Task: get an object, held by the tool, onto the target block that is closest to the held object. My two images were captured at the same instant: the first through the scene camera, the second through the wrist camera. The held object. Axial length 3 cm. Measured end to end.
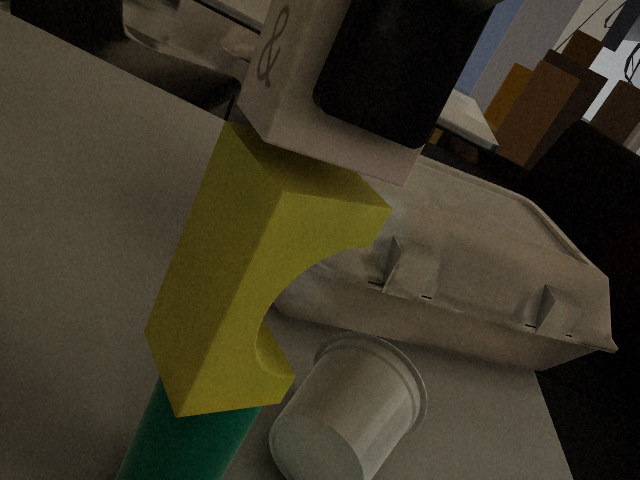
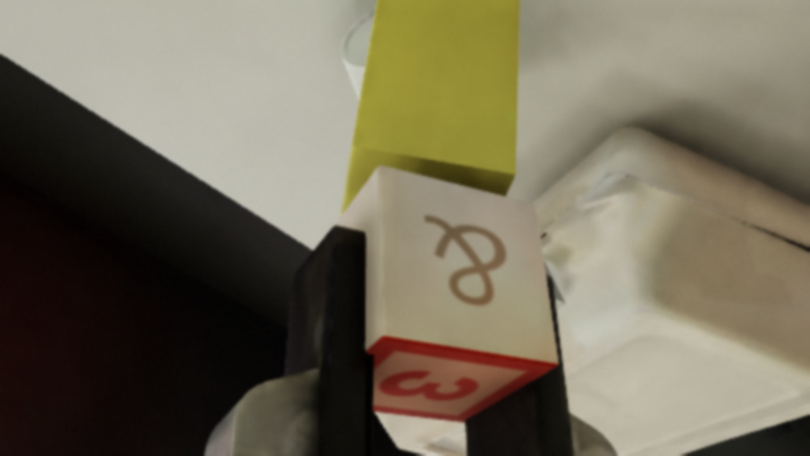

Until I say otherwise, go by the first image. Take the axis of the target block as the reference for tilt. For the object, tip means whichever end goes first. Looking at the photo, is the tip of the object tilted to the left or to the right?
To the right.
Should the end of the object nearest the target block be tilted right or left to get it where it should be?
left
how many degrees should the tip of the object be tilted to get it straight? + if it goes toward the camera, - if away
-7°
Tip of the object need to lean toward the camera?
No
